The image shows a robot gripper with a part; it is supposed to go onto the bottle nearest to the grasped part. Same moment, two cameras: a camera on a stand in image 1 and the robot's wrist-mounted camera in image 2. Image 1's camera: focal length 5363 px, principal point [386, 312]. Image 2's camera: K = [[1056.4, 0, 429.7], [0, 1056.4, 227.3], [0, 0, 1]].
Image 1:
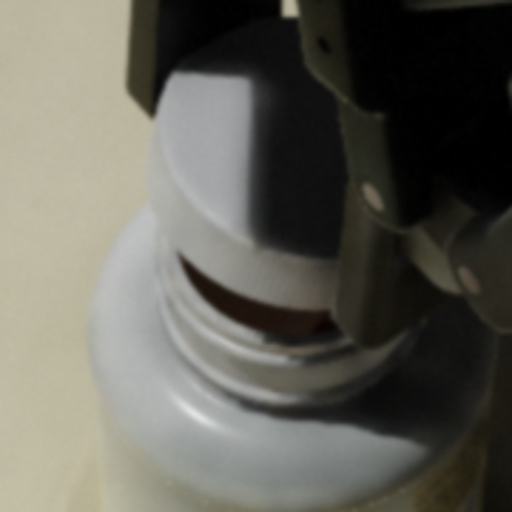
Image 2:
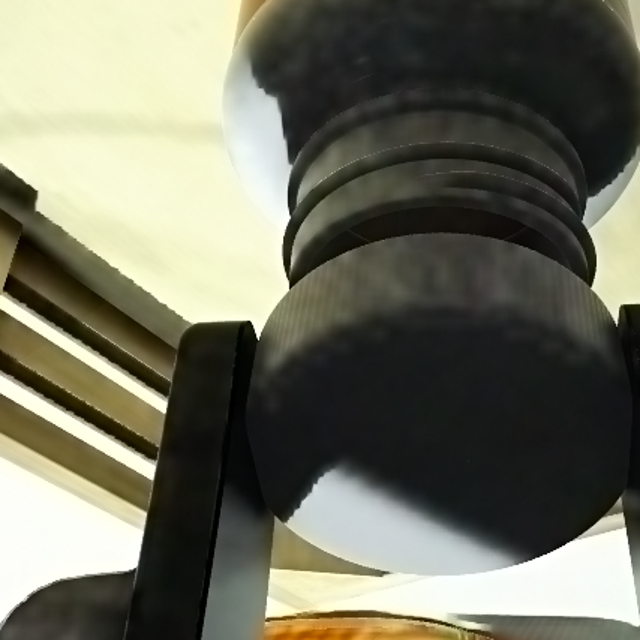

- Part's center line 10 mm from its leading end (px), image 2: [441, 450]
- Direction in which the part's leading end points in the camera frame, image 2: [-0.01, -0.59, 0.81]
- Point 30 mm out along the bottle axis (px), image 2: [443, 541]
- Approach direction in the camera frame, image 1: [-0.02, 0.47, 0.88]

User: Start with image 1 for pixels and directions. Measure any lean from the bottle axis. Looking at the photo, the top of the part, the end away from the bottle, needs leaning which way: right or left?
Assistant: left

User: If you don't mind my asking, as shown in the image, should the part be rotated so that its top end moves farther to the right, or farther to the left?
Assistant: Its top end should move 11° farther to the left.
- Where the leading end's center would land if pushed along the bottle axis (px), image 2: [438, 295]
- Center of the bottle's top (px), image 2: [438, 297]
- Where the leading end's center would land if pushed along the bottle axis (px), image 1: [295, 228]
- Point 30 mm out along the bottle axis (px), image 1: [294, 117]

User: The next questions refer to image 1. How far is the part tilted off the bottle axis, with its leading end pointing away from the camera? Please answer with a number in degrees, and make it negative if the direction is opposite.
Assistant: -8

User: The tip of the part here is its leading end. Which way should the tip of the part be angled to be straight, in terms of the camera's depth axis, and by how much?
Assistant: Away from the camera, 8°
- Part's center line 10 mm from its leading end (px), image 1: [309, 140]
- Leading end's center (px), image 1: [295, 186]
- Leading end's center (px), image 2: [439, 380]
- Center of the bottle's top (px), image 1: [293, 230]

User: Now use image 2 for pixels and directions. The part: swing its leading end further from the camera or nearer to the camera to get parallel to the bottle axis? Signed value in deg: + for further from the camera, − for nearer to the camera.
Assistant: -13

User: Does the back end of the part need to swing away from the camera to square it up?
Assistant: Yes
